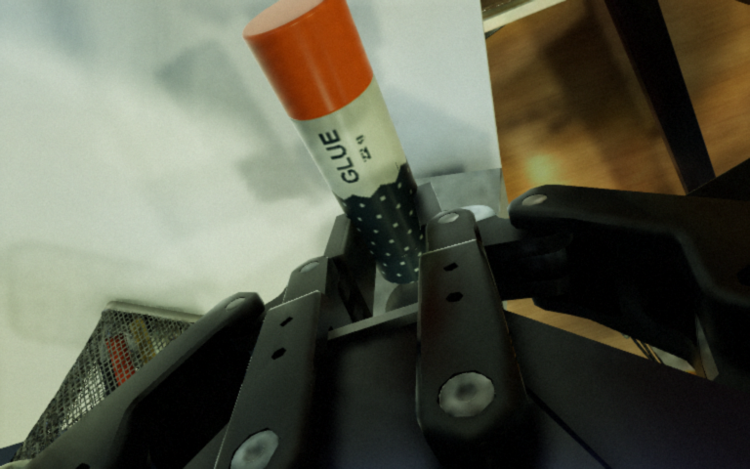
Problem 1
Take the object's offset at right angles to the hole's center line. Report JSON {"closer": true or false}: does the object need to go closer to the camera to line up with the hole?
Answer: {"closer": true}

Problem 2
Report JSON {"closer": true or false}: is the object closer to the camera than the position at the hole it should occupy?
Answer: {"closer": false}

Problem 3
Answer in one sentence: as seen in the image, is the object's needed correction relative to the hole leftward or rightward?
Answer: Its needed correction is leftward.

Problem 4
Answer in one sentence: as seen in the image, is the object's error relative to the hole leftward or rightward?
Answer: Its error is rightward.

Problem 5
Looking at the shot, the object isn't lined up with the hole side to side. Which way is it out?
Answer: Right
